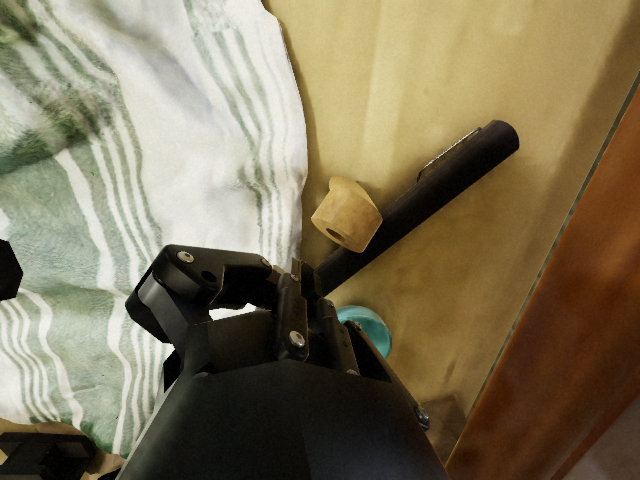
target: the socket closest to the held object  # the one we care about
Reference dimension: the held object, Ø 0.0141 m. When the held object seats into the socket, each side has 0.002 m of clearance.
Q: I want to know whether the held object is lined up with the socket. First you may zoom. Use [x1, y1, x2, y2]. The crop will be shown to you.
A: [240, 220, 340, 320]
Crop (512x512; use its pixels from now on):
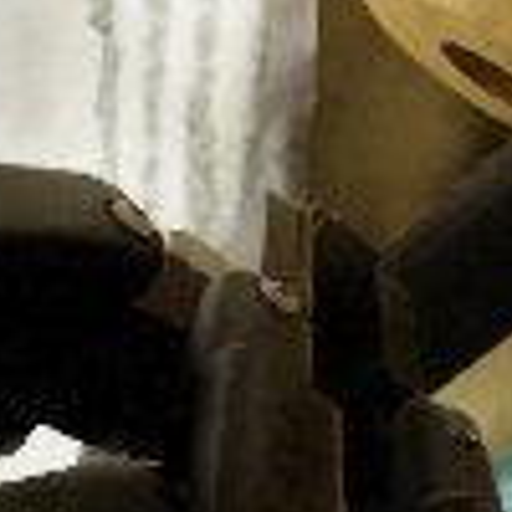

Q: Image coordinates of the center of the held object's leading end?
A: (343, 226)

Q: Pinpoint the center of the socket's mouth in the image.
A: (493, 79)

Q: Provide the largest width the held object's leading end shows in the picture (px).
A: 102

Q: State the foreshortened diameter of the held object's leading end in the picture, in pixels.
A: 17

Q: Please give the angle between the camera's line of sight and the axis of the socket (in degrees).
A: 77.5

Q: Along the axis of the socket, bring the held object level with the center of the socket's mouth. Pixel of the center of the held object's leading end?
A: (455, 60)

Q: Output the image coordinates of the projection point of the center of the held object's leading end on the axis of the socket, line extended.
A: (380, 249)

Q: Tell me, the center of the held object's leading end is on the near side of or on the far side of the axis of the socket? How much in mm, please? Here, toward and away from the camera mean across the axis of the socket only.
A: Unclear from this view: somewhere between 9.0 mm to the near side and 5.0 mm to the far side. A closer look or another angle would help.

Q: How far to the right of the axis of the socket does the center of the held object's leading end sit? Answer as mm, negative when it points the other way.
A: -6.0

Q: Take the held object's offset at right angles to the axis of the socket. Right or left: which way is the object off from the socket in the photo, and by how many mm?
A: Left, 6.0 mm
